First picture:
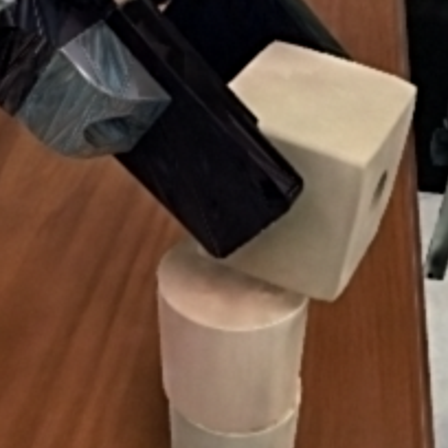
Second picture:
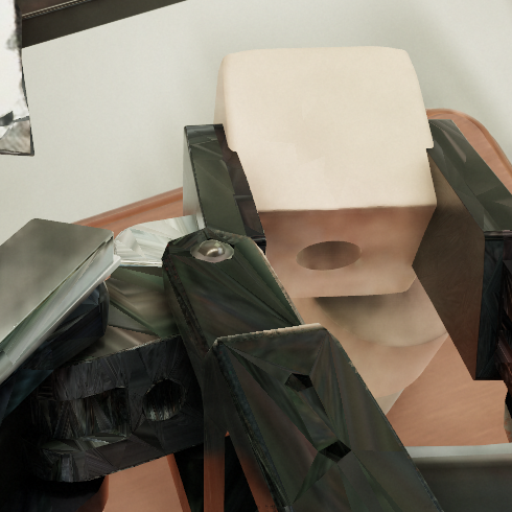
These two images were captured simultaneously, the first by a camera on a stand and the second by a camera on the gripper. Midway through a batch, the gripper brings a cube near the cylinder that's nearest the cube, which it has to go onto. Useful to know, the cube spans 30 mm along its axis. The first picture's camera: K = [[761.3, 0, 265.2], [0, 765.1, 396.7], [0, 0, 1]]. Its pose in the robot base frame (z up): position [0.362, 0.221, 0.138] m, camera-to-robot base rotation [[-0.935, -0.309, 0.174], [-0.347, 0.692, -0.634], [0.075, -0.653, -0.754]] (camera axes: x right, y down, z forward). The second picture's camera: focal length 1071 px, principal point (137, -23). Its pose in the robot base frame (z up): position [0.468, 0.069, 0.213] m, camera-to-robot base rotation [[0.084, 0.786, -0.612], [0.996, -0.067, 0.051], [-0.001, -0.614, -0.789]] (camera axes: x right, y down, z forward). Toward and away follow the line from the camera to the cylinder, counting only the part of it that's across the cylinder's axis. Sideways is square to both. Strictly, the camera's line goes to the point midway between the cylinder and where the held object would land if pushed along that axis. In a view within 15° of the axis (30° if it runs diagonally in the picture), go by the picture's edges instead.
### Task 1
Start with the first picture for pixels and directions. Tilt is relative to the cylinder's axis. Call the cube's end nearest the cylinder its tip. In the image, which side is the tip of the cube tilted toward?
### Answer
Left
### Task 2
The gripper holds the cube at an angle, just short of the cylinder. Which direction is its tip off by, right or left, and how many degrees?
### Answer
Left, 2 degrees
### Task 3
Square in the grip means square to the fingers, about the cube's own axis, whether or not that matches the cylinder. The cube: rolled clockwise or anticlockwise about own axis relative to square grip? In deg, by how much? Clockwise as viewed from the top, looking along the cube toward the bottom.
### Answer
0°
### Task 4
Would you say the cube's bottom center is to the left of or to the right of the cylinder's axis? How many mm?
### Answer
right, 10.5 mm
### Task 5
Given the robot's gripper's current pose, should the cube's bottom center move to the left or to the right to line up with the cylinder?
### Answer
left
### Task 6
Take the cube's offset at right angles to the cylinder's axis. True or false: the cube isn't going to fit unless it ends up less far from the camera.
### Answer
True
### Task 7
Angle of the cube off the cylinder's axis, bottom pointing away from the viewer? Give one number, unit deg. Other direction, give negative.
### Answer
1
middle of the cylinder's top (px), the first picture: (234, 274)
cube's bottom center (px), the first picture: (293, 238)
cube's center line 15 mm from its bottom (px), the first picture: (304, 172)
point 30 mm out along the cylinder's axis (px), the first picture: (242, 127)
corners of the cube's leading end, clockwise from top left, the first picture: (258, 177), (383, 221), (333, 310), (194, 257)
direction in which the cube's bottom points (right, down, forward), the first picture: [-0.11, 0.64, 0.76]
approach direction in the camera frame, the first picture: [-0.08, 0.65, 0.75]
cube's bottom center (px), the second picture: (305, 219)
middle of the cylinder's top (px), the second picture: (386, 258)
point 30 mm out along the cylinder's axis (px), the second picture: (424, 173)
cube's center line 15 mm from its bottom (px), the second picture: (316, 174)
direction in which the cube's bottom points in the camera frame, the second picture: [0.00, 0.64, 0.76]
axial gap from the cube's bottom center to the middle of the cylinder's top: 2.1 mm
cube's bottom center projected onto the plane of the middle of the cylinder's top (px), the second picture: (303, 224)
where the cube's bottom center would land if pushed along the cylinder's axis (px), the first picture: (291, 247)
